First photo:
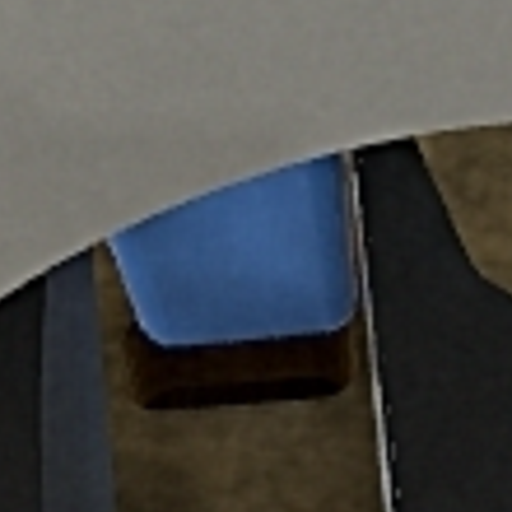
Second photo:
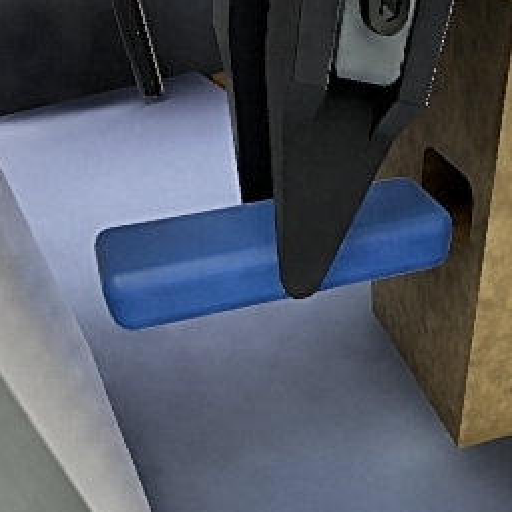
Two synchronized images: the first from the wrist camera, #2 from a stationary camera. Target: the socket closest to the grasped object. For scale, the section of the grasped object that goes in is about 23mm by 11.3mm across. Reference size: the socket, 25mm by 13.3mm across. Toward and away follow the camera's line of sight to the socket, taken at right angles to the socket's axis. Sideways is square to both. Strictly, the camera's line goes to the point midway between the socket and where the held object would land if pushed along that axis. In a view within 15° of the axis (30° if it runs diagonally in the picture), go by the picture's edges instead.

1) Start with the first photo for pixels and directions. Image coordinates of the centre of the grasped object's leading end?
(252, 309)
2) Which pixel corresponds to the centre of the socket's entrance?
(237, 353)
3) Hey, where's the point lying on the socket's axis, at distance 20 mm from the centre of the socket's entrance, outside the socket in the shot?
(221, 223)
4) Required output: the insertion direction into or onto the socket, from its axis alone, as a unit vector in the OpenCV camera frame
[0.01, 0.71, 0.70]
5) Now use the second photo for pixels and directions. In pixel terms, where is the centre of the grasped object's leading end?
(432, 218)
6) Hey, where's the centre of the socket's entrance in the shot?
(444, 197)
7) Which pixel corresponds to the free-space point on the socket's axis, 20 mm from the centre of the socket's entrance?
(350, 218)
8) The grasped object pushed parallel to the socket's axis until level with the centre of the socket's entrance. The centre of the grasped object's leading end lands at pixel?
(439, 216)
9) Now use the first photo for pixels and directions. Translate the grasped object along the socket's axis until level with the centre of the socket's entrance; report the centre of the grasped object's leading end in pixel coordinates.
(253, 318)
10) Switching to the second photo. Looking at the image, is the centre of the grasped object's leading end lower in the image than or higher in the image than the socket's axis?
lower
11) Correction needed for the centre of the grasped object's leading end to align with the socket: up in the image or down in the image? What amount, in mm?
up, 3 mm
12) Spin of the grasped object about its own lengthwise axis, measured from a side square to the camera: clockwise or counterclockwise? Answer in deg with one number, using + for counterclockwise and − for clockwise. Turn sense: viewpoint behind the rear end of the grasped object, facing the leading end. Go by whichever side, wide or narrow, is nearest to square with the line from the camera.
-26
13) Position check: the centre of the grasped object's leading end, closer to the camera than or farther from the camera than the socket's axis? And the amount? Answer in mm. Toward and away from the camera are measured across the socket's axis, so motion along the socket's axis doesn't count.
farther, 4 mm
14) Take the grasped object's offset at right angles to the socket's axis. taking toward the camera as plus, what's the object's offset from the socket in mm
-4 mm
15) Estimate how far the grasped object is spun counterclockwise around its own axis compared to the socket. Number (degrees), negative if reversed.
-1
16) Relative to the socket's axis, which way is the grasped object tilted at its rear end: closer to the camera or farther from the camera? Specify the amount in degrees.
closer, 5°
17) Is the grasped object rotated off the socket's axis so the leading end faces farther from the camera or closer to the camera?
farther
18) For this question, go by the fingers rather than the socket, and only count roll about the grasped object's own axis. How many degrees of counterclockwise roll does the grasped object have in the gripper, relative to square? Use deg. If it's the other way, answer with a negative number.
-1
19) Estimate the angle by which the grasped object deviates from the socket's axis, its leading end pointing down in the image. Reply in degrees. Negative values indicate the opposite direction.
+1
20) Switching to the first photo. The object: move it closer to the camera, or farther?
Closer
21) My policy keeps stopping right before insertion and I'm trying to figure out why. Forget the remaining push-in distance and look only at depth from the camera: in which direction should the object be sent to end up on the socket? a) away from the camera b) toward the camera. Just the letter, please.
b
